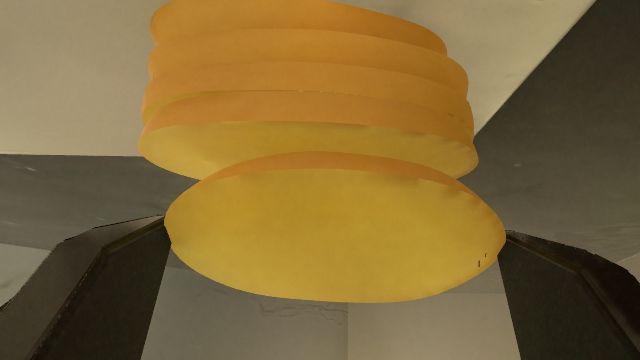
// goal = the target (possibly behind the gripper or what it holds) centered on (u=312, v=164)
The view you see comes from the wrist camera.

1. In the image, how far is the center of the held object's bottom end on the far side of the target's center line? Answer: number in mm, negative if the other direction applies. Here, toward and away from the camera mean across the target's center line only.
-0.6
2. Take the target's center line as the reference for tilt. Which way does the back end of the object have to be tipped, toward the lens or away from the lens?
Away from the lens
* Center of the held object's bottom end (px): (335, 224)
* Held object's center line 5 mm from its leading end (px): (335, 245)
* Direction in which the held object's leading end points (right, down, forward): [0.02, -0.78, 0.62]
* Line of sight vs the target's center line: 74°
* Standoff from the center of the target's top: 13.4 mm
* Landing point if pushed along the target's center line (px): (335, 164)
